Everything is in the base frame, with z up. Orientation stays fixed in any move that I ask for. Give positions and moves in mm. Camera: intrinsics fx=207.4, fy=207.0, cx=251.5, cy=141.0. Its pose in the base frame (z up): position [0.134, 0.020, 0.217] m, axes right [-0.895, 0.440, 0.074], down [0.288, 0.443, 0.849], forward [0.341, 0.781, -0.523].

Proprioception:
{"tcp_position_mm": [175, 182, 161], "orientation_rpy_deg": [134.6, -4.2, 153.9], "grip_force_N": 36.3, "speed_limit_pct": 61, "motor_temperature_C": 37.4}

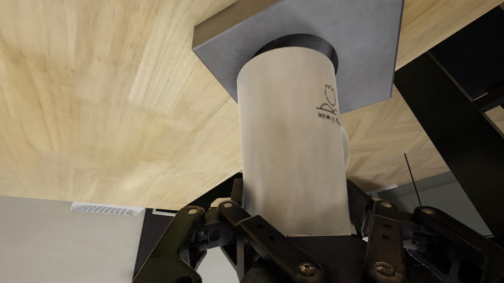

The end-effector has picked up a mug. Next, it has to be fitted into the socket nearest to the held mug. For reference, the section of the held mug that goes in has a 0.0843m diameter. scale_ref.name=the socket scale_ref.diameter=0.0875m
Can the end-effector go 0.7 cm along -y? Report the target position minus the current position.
[0, -7, 0]
